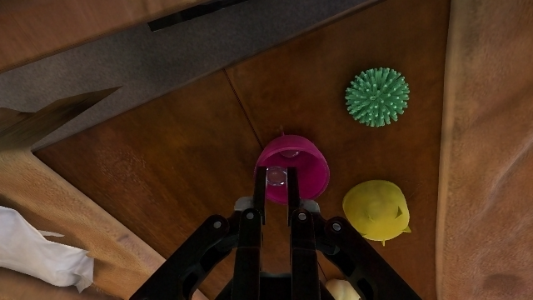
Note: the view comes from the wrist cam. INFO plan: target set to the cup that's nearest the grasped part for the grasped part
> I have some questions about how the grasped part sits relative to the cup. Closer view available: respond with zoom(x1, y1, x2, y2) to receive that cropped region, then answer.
zoom(170, 70, 360, 260)
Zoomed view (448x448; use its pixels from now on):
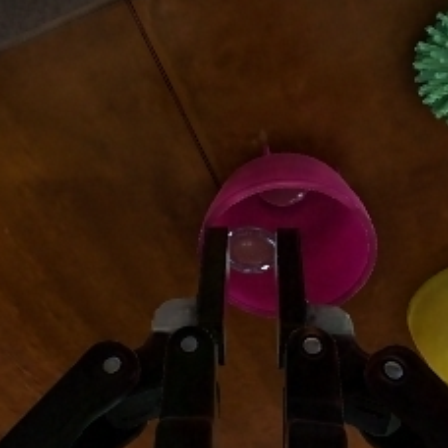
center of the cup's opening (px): (286, 257)
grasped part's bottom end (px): (250, 243)
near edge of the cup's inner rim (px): (286, 188)
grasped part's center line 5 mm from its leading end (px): (250, 254)
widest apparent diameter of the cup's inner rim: 164 px
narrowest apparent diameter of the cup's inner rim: 126 px
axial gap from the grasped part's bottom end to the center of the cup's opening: 2 mm
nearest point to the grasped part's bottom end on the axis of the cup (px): (286, 261)
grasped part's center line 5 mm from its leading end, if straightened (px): (250, 253)
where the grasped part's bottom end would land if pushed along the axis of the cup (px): (250, 239)
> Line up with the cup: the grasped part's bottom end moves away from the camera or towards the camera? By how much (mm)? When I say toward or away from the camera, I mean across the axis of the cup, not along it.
8 mm away
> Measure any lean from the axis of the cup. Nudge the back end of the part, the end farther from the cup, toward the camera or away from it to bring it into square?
Toward the camera
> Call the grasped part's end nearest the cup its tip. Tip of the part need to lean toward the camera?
No
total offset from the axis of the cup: 14 mm
